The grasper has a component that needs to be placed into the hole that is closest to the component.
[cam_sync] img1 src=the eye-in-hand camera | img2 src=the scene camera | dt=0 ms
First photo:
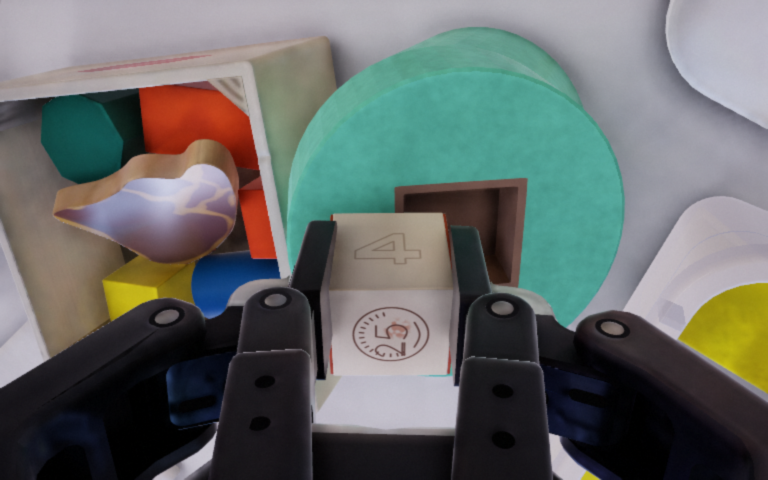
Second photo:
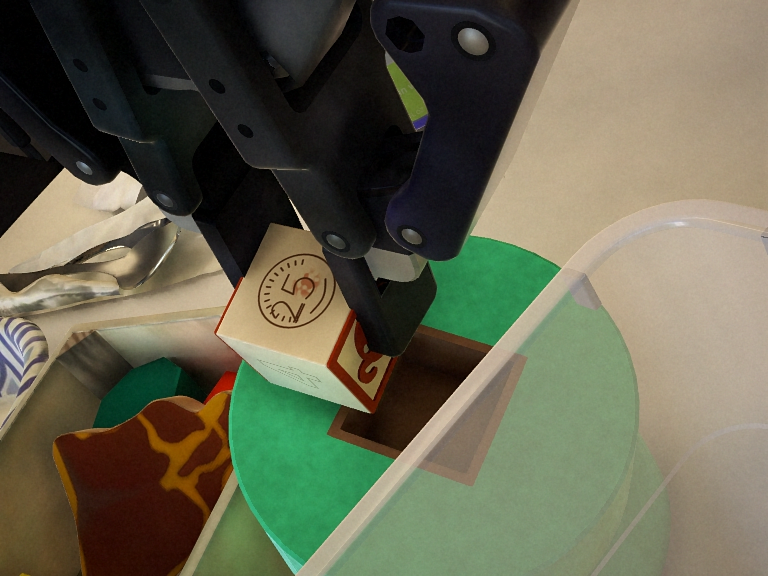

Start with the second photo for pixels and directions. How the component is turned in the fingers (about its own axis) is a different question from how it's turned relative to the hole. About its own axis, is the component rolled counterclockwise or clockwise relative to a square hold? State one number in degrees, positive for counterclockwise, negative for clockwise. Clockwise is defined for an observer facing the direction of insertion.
1
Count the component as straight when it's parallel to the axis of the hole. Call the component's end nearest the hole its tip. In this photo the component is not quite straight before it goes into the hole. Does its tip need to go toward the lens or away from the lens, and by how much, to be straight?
Toward the lens, 4°
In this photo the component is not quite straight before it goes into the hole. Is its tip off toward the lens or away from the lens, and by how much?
Away from the lens, 4°
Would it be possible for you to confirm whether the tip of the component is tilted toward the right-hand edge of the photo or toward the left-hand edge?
It is tilted toward the right-hand edge.
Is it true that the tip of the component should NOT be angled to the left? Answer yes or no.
no
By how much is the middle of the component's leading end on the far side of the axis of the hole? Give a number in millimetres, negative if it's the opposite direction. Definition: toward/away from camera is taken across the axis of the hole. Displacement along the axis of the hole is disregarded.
15
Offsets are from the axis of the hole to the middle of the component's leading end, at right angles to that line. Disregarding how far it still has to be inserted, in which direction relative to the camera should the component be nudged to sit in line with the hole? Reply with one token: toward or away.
toward
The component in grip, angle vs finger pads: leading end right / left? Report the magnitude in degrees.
1 degree left
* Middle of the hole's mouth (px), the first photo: [459, 240]
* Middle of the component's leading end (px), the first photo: [387, 255]
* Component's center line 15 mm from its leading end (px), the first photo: [388, 293]
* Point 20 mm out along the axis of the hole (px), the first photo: [476, 275]
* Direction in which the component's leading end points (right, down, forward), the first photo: [0.00, -0.60, 0.80]
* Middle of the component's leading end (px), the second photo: [343, 344]
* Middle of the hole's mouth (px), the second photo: [428, 395]
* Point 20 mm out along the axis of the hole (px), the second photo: [418, 352]
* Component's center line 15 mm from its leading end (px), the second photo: [320, 318]
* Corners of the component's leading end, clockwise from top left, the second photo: [315, 279], [420, 305], [374, 415], [267, 382]
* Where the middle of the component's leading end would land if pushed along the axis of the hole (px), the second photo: [350, 363]
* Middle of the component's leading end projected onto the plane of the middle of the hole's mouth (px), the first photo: [384, 240]
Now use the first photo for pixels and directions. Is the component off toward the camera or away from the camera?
toward the camera
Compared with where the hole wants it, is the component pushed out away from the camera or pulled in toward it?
Pulled in
